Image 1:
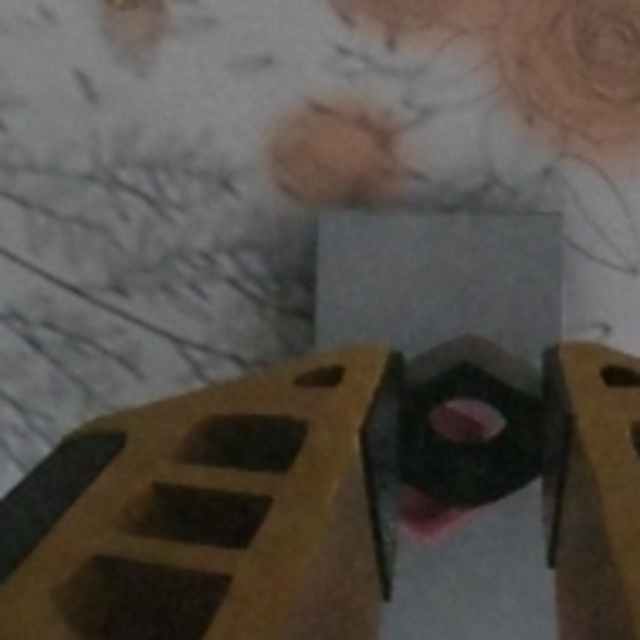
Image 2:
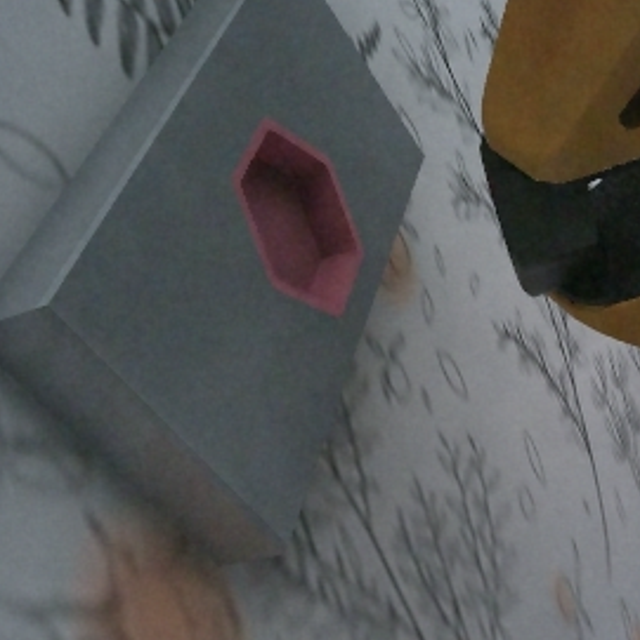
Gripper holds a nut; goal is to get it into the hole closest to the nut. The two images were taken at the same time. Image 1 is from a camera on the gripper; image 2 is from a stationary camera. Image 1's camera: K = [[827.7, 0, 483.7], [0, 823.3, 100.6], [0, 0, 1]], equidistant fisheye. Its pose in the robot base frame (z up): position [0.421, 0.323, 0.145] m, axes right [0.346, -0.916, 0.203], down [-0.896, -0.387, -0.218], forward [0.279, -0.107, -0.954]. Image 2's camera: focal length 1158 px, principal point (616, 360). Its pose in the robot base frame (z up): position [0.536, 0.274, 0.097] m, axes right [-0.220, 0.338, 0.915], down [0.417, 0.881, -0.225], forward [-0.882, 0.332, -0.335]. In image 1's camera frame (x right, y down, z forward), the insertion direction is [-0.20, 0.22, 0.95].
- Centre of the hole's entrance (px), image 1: (425, 466)
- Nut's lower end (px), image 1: (467, 403)
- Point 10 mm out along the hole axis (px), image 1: (434, 480)
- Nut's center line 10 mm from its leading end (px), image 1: (465, 441)
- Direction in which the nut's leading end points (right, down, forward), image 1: [0.01, -0.08, 1.00]
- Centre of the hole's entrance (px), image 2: (302, 218)
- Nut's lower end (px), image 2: (501, 218)
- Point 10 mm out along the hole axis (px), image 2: (365, 198)
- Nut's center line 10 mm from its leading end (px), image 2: (584, 194)
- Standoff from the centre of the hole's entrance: 33.4 mm
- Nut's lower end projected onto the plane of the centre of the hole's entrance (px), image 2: (265, 289)
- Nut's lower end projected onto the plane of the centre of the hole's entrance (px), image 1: (429, 375)

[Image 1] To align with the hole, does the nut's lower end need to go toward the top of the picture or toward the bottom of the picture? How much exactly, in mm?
Down, 15.4 mm

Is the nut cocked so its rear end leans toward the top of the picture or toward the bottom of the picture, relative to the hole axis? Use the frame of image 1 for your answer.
Down

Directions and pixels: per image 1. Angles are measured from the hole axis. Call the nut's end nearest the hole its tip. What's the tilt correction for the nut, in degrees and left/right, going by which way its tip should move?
11.5° left

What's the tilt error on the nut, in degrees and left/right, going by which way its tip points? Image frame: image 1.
11.5° right
